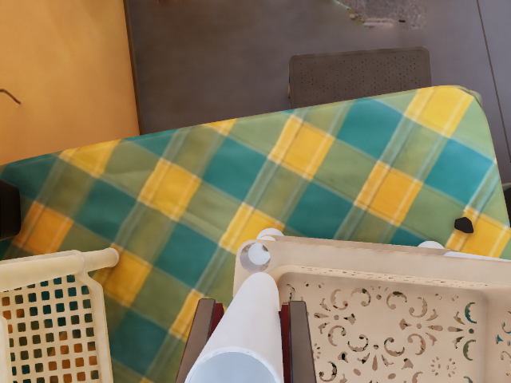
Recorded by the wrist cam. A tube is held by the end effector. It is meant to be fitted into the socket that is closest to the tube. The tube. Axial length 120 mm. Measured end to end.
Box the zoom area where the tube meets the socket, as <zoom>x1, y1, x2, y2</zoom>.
<zoom>200, 220, 340, 360</zoom>
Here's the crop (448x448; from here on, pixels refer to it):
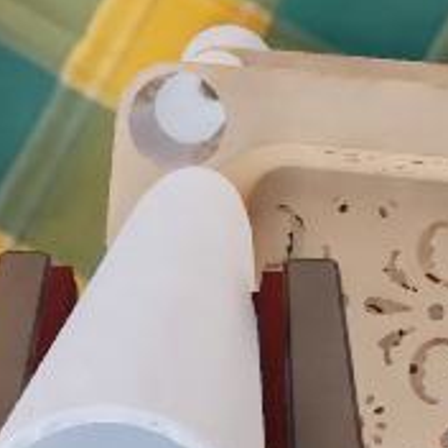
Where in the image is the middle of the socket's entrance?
(176, 122)
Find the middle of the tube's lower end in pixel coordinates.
(194, 218)
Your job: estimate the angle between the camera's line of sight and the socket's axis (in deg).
7 deg
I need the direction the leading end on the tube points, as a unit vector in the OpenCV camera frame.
[0.05, 0.08, 1.00]
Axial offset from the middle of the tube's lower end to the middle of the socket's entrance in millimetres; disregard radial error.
Can't tell exactly from nearly end-on: about 17 to 40 mm. A look from the side would help.
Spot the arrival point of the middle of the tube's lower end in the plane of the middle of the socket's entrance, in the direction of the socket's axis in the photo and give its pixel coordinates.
(202, 197)
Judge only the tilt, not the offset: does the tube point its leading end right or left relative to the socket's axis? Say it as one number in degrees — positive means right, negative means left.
-1
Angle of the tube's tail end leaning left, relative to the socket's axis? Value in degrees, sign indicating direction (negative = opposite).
-1
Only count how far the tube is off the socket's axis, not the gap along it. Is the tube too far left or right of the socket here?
right
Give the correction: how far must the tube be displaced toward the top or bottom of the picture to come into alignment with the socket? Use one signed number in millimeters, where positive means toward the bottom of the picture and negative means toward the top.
-12.2 mm
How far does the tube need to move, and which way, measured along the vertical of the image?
12.2 mm toward the top
